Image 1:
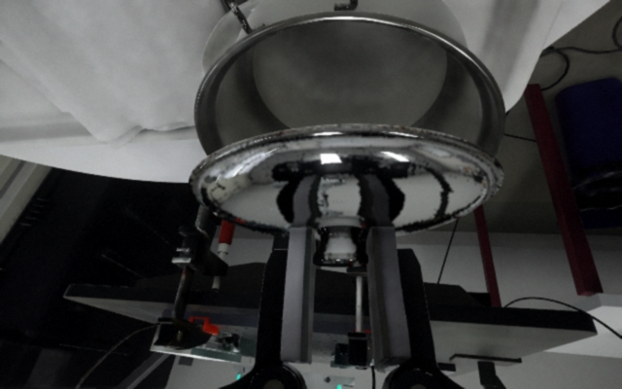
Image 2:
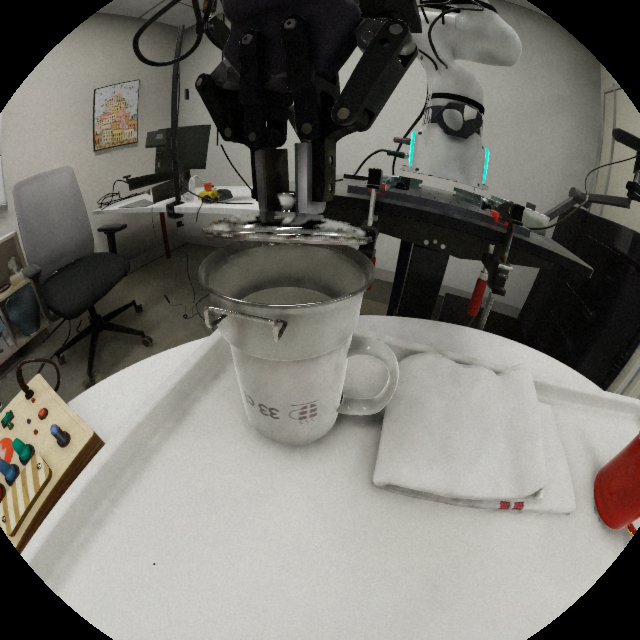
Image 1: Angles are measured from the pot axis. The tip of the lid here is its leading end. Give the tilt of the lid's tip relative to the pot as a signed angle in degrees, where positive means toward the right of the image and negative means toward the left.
-5°

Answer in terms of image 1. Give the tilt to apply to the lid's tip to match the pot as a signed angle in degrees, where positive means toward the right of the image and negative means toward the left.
+5°

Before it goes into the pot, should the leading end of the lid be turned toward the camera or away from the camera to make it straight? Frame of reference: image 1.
away

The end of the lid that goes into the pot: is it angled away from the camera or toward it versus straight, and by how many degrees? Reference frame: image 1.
Toward the camera, 12°

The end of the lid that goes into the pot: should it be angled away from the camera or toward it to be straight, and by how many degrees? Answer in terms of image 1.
Away from the camera, 12°

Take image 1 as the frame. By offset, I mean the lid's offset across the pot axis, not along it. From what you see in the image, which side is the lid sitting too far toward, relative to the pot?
The right

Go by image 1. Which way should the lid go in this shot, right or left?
It should go left.

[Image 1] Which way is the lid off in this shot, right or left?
It's off to the right.
